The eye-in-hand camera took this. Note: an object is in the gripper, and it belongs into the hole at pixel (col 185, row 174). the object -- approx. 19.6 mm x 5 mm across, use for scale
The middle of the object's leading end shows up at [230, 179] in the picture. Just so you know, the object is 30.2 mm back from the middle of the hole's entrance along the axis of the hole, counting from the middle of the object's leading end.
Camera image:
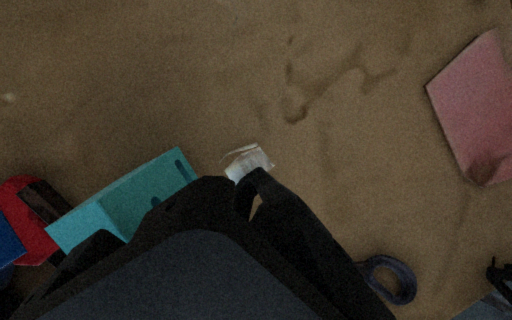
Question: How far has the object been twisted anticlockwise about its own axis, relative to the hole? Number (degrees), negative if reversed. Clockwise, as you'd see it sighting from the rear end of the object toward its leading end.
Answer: 4
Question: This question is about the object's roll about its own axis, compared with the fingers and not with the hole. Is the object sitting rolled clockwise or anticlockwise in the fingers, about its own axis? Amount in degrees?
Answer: clockwise, 7°
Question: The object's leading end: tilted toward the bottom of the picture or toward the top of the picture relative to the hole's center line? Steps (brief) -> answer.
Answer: Leading end at [230, 179]
20 mm back along its center line: [258, 162]
If it were straight, that would be at [259, 165]
The difference has a component of 2.9 px toward the top of the picture
At about 1.7 px/mm, that's 2.9 / 1.7 = 1.7 mm
Its rear end leans asin(1.7 / 20) = 5° that way, so its leading end points toward the bottom of the picture
So: down
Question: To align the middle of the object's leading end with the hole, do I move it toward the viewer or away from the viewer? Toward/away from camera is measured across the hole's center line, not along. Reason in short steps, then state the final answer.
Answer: Leading end at [230, 179], hole at [185, 174]
Gap along the axis ≈ 30.2 mm
Pushed straight in, it lands at [189, 199]
Its miss has a component of 7.6 px toward the viewer
Scale that way ≈ 0.82 px/mm
Offset = 7.6 / 0.82 = 9.3 mm
So: away
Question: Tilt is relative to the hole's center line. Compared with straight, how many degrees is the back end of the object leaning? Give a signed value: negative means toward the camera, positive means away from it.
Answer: +14°
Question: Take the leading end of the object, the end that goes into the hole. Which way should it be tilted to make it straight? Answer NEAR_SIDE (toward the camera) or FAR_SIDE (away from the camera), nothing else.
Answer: FAR_SIDE
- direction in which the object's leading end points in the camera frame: [-0.85, 0.52, 0.01]
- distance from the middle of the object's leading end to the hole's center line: 17.9 mm
